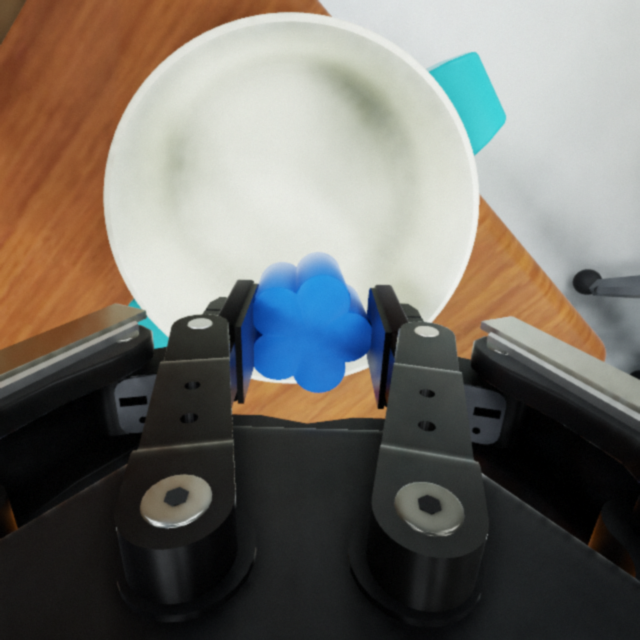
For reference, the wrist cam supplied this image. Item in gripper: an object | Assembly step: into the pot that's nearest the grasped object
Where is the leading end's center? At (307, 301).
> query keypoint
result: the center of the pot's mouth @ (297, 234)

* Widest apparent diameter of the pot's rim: 361 px
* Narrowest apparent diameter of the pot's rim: 354 px
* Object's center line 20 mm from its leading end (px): (308, 319)
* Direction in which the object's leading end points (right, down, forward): [-0.04, -0.33, 0.94]
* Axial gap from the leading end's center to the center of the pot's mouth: 6.8 mm
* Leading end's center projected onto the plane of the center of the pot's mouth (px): (306, 294)
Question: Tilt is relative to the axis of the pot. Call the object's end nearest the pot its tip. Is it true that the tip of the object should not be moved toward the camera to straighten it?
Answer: No
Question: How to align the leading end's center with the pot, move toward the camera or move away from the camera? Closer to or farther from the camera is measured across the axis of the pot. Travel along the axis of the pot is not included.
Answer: Toward
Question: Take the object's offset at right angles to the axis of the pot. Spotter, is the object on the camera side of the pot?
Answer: No
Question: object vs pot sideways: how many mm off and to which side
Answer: 1.3 mm, right
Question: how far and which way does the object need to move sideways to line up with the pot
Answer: 1.3 mm left
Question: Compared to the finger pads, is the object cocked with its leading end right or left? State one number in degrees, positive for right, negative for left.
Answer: -2
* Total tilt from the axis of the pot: 9 deg
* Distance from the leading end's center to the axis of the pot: 23.9 mm
